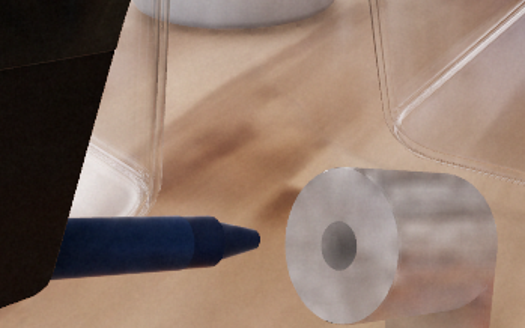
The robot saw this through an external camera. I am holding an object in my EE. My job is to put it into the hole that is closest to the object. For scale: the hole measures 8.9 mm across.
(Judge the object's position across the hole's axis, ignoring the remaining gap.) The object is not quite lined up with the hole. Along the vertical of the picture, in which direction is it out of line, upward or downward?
Upward
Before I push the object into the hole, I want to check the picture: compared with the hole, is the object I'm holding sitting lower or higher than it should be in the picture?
higher
